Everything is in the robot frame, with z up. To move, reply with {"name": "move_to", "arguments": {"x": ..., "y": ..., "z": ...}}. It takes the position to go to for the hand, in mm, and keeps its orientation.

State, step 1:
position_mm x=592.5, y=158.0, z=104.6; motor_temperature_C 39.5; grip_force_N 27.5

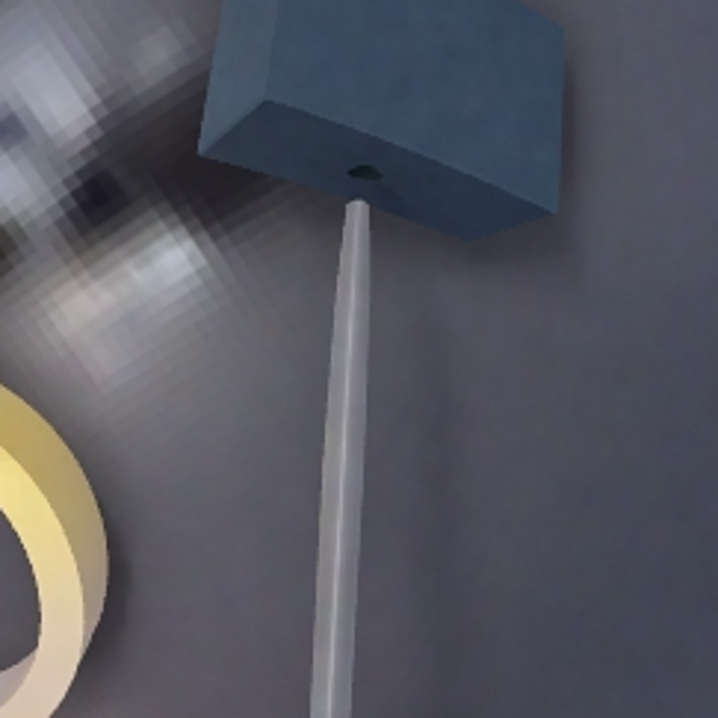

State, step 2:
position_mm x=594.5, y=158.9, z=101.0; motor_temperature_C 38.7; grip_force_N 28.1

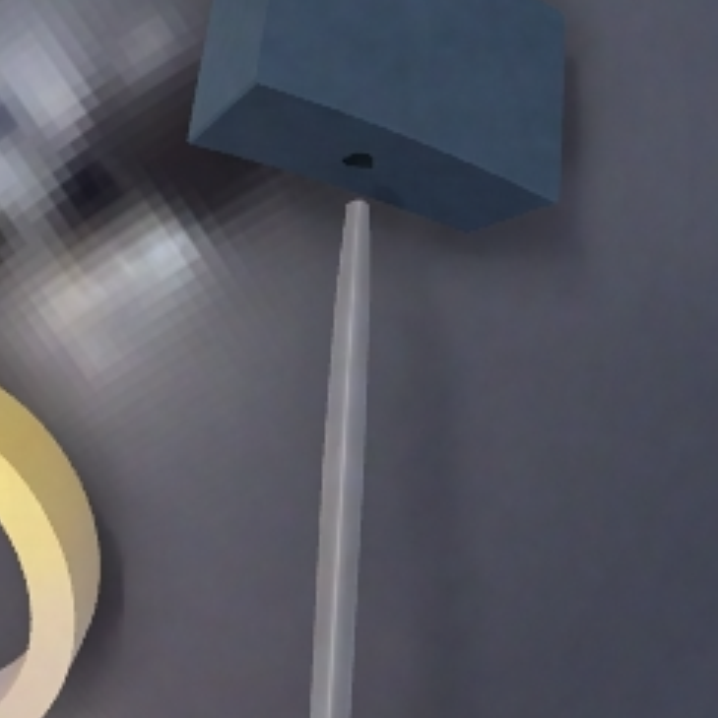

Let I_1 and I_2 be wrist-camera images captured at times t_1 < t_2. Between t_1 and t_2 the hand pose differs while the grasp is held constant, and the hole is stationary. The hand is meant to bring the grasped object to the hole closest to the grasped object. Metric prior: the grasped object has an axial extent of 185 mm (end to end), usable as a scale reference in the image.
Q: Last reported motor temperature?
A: 38.7 C
